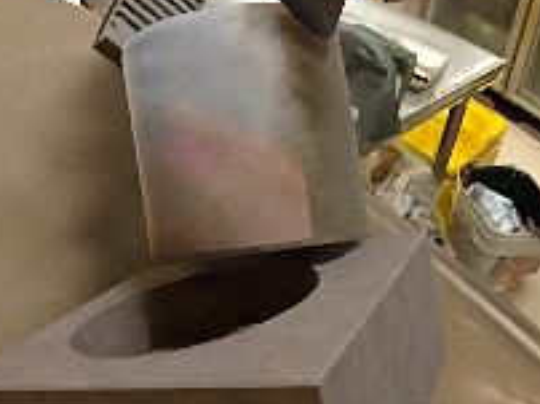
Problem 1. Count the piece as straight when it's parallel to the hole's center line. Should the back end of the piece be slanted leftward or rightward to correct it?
It should be slanted leftward.
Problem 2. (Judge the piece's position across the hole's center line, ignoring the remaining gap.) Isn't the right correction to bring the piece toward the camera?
Yes
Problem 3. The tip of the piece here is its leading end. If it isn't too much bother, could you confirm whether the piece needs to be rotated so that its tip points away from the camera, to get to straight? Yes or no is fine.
Yes
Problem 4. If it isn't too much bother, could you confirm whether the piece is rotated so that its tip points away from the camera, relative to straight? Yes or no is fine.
No
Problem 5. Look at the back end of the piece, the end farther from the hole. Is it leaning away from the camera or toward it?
Away
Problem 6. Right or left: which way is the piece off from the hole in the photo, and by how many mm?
Right, 19.2 mm
